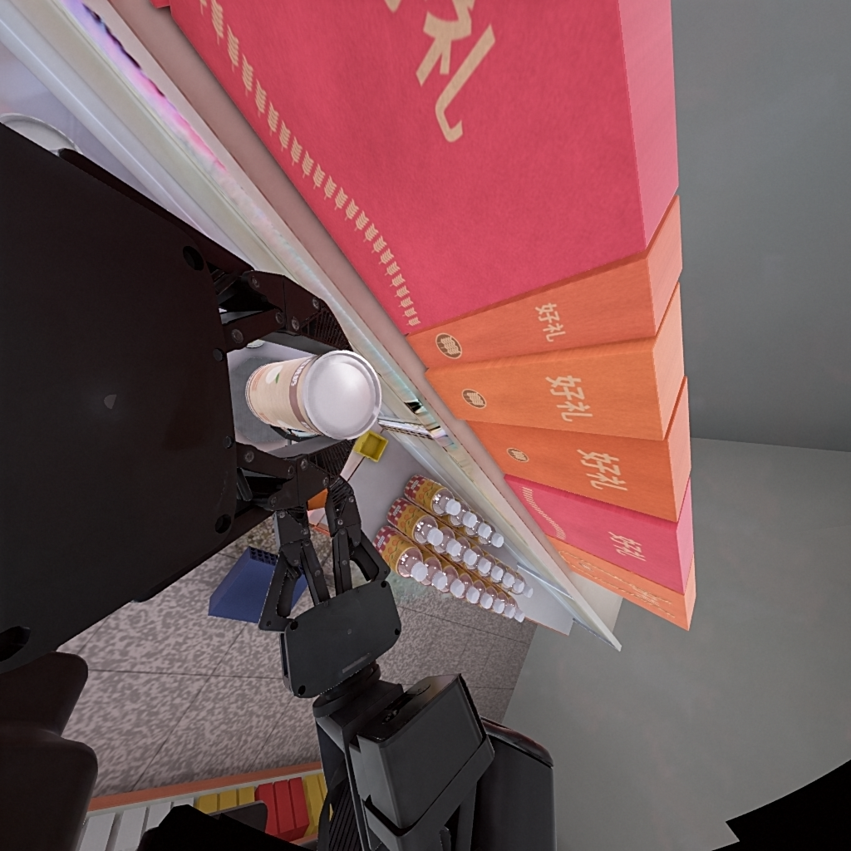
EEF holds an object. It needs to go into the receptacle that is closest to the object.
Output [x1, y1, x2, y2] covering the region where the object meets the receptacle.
[190, 330, 420, 560]
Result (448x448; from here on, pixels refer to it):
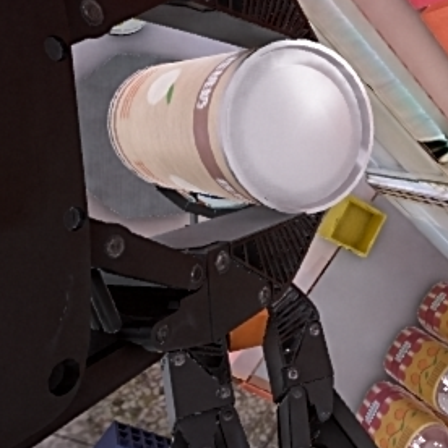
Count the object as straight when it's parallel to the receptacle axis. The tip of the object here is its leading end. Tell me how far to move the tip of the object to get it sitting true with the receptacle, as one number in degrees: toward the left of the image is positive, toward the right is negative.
-13.6°
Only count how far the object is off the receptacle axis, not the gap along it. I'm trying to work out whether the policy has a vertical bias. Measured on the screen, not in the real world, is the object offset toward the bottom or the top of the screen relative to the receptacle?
Top
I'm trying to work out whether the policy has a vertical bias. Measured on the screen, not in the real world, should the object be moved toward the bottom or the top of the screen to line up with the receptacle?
Bottom
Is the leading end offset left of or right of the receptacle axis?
left
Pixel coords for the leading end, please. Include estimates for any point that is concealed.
(181, 126)
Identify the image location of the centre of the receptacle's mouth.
(227, 147)
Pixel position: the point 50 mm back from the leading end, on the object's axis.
(231, 127)
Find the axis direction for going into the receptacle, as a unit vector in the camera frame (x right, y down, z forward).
[-0.61, -0.10, 0.79]
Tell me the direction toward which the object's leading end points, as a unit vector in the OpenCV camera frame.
[-0.78, -0.08, 0.62]
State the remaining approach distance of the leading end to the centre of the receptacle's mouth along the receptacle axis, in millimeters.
Unclear from nearly end-on: probably 0 to 28 mm. A look from the side would settle it.
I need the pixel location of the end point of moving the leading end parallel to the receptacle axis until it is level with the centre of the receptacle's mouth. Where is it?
(178, 126)
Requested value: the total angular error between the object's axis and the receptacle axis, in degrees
13.6°
